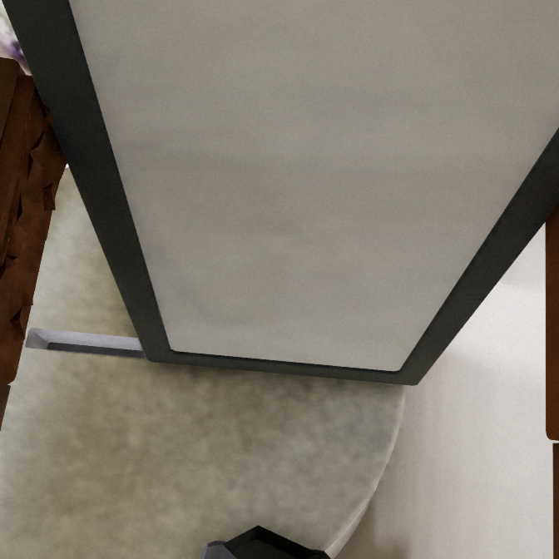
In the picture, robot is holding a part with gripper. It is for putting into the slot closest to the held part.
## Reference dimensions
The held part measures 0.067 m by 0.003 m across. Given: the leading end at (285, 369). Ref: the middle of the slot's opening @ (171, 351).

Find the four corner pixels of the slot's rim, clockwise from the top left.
(29, 327), (309, 354), (307, 374), (24, 347)

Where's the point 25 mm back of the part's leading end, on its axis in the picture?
(292, 325)

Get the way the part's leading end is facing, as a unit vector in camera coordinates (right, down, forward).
[-0.12, 0.46, 0.88]

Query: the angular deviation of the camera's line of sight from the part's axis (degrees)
21.8

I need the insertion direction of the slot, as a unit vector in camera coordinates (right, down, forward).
[-0.12, 0.30, 0.94]

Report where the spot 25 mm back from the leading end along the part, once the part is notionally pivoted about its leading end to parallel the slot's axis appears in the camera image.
(292, 343)

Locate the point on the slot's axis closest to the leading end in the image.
(169, 349)

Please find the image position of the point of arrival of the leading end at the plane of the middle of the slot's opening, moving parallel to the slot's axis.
(284, 370)

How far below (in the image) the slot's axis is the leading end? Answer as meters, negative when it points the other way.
+0.0042

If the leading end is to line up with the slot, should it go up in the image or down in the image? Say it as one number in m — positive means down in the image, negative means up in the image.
-0.0042

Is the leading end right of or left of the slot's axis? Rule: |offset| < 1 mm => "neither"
Right

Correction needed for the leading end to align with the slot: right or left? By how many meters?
0.0284 m left

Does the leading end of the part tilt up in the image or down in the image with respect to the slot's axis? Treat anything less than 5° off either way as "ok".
Down

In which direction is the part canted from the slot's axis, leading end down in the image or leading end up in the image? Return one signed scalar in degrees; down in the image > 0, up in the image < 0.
+9.4

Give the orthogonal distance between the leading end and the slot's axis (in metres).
0.0287
